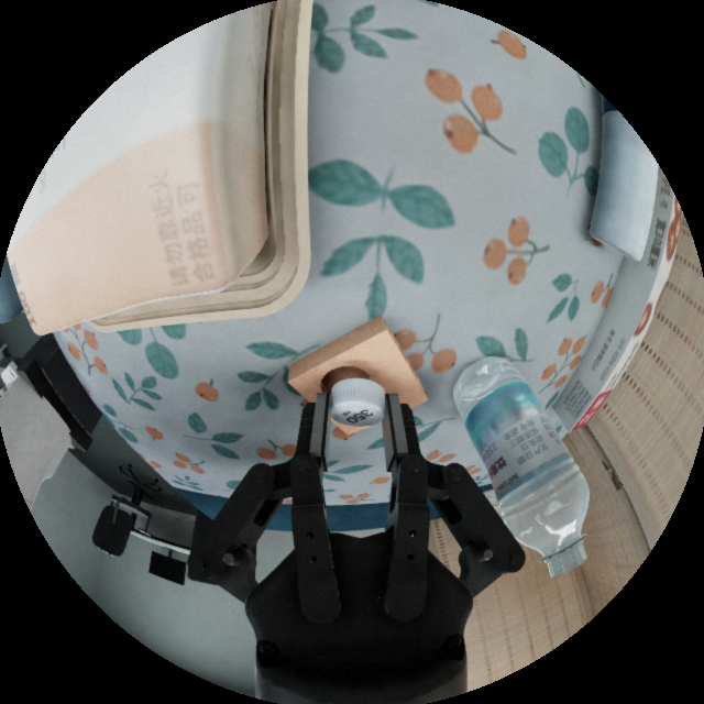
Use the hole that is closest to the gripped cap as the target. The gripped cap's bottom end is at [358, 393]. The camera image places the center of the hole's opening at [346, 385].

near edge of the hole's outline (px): [343, 366]
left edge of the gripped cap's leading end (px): [331, 392]
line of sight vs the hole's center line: 45°
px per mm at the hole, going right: 1.6
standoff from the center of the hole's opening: 15.9 mm
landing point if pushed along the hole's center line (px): [355, 373]
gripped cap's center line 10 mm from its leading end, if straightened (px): [360, 406]
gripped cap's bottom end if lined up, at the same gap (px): [348, 404]

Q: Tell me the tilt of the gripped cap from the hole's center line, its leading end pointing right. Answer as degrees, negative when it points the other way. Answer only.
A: 10

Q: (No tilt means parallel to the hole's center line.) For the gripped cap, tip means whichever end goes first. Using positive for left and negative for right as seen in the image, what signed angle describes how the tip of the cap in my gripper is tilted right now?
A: -10°

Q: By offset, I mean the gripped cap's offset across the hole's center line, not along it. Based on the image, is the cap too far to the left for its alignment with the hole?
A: No

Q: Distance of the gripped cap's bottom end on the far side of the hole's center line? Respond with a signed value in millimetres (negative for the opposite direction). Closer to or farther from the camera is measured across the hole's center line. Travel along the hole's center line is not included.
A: -9.2

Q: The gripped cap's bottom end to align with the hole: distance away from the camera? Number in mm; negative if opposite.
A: 9.2

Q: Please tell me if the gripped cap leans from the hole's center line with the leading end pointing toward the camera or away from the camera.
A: toward

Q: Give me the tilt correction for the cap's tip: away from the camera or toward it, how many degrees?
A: Away from the camera, 11°
